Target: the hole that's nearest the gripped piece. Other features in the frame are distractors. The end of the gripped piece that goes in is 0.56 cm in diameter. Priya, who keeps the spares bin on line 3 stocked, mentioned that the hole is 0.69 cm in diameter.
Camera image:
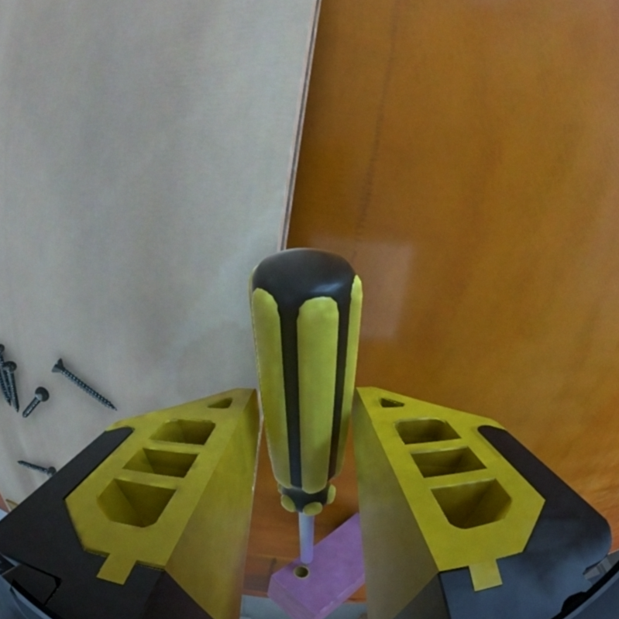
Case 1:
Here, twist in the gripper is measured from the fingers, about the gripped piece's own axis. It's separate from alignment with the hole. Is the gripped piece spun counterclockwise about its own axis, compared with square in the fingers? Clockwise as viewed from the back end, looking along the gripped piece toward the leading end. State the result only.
no

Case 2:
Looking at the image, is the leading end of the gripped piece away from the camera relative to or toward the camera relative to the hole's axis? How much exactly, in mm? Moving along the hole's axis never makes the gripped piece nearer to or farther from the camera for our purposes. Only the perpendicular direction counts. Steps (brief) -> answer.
Leading end at (306, 566), hole at (301, 572)
Gap along the axis ≈ 3.6 mm
Pushed straight in, it lands at (305, 569)
Its miss has a component of 3.7 px away from the camera
Scale that way ≈ 1.58 px/mm
Offset = 3.7 / 1.58 = 2.3 mm
Final answer: away, 2.3 mm

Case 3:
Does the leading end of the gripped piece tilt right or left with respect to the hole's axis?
right

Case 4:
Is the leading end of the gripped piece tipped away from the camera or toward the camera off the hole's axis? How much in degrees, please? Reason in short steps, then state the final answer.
Leading end at (306, 566)
50 mm back along its center line: (306, 530)
If it were straight, that would be at (324, 511)
The difference has a component of 20.6 px toward the camera
At about 1.86 px/mm, that's 20.6 / 1.86 = 11.1 mm
Its back end leans asin(11.1 / 50) = 13° that way, so its leading end points away from the camera
Final answer: away, 13°

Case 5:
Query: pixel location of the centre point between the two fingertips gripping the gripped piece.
(305, 404)

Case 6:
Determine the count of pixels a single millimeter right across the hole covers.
2.0

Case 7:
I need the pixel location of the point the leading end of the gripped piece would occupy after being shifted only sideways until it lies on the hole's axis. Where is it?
(302, 569)
